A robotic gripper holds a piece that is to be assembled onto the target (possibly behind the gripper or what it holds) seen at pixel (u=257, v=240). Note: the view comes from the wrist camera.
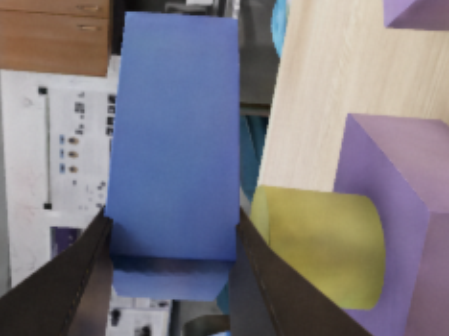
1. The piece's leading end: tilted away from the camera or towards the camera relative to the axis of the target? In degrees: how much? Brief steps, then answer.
If it were straight, the piece would be seen about 82° from end-on
It's seen about 84° from end-on
Its back end leans 84 - 82 = 2° away from the camera, so its leading end points towards the camera
So: towards, 2°
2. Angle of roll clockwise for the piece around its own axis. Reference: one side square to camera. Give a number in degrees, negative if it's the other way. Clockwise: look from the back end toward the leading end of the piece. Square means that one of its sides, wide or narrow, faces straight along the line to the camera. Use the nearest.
-20
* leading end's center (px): (225,169)
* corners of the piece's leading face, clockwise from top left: (238,15), (241,263), (214,303), (216,114)
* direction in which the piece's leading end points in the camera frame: [1.00, 0.06, 0.04]
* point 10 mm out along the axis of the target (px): (228,239)
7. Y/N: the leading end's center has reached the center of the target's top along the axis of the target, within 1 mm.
no
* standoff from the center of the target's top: 12.5 mm
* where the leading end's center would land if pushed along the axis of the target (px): (261,171)
